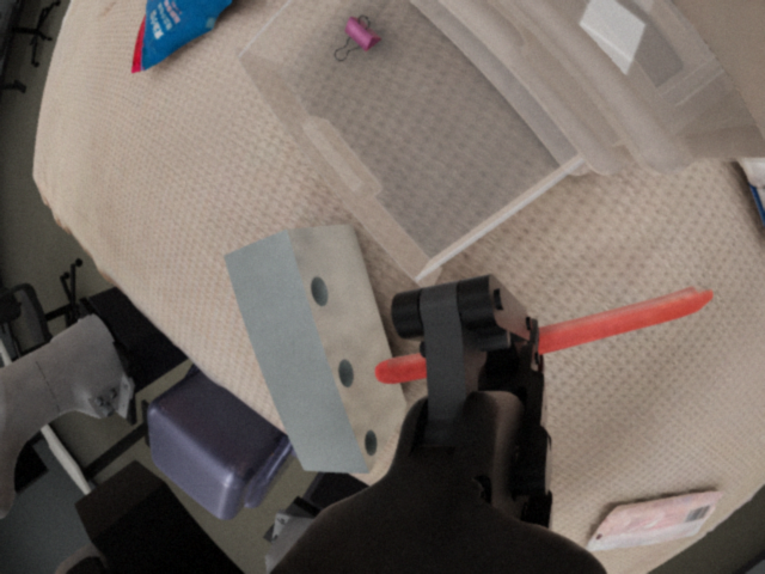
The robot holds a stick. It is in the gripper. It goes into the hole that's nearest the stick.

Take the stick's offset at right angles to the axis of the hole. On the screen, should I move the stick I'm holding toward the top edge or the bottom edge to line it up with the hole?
top
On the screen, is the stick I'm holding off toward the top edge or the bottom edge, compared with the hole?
bottom
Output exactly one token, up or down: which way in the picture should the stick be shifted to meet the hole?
up
